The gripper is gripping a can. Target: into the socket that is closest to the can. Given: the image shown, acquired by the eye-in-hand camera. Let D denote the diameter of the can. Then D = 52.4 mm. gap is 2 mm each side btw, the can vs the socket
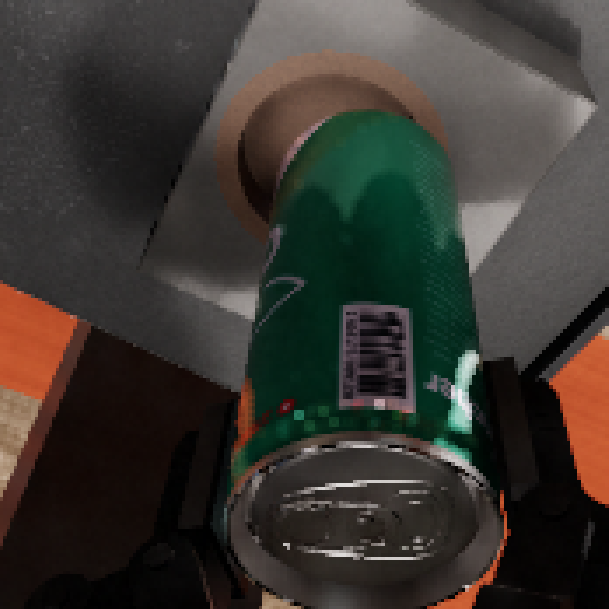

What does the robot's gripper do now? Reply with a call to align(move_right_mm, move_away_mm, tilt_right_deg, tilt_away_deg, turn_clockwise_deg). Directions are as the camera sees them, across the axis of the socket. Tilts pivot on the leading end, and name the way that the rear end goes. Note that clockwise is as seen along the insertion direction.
align(-10.3, -2.9, 0, -2, 0)
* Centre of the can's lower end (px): (366, 180)
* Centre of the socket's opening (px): (332, 166)
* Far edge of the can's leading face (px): (362, 246)
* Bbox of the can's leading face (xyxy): [287, 106, 445, 245]
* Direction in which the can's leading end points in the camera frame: [0.03, -0.65, 0.76]
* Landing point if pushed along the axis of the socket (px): (366, 177)
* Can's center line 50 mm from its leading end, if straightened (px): (364, 273)
